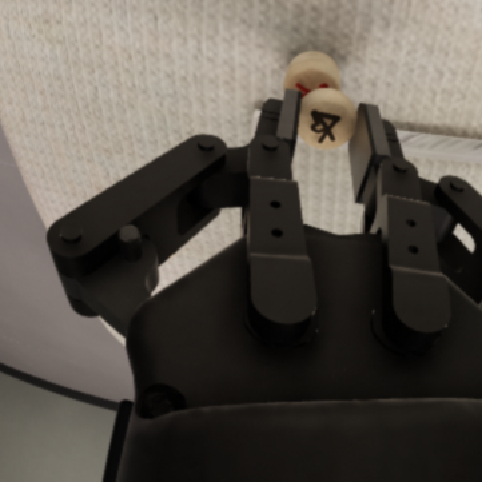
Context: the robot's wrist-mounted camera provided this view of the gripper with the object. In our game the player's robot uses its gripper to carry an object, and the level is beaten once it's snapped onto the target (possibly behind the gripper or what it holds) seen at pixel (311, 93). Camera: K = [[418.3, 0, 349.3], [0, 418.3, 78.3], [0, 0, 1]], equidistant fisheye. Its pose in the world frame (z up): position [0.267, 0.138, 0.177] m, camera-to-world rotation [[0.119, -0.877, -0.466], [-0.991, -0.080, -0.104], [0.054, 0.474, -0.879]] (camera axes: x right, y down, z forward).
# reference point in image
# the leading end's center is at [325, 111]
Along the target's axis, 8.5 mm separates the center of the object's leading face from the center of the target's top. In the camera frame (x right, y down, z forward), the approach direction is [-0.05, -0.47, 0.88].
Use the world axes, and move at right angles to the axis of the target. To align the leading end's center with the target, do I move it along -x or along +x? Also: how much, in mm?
+x, 3.2 mm
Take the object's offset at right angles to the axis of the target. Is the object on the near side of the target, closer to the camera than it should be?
No
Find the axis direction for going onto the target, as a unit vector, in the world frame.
[0.00, 0.00, -1.00]
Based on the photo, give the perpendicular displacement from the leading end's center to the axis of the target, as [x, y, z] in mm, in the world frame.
[3.2, 6.2, 0.0]
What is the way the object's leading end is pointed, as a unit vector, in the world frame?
[-0.03, 0.00, -1.00]
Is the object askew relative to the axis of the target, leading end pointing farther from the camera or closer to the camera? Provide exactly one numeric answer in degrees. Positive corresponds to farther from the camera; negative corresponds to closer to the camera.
1.7
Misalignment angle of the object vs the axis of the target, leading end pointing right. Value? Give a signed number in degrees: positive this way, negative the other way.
0.0
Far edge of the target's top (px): [311, 116]
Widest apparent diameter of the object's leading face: 57 px
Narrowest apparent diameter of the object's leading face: 49 px
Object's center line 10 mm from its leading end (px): [326, 125]
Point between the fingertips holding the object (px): [326, 125]
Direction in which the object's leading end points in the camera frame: [-0.06, -0.45, 0.89]
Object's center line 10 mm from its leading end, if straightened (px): [326, 125]
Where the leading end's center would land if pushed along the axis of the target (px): [325, 101]
